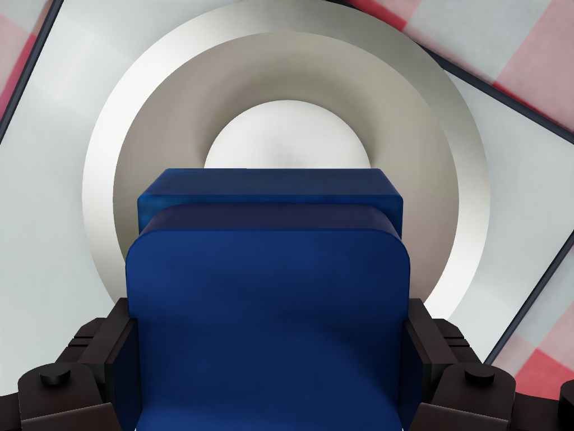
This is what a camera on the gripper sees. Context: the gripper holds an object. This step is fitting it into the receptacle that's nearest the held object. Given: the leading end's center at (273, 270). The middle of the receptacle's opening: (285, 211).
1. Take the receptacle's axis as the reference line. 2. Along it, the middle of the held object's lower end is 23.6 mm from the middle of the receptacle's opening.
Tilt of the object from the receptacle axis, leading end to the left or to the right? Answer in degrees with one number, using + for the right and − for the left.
-1
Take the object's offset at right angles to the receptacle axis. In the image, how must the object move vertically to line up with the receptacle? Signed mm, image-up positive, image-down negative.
+13 mm
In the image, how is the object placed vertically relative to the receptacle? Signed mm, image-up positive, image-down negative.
-13 mm
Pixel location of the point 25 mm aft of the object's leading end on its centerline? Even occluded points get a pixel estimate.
(271, 302)
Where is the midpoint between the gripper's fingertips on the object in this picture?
(270, 340)
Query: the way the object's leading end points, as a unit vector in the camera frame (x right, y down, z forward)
[0.00, -0.25, 0.97]
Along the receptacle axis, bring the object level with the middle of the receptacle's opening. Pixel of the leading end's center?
(276, 248)
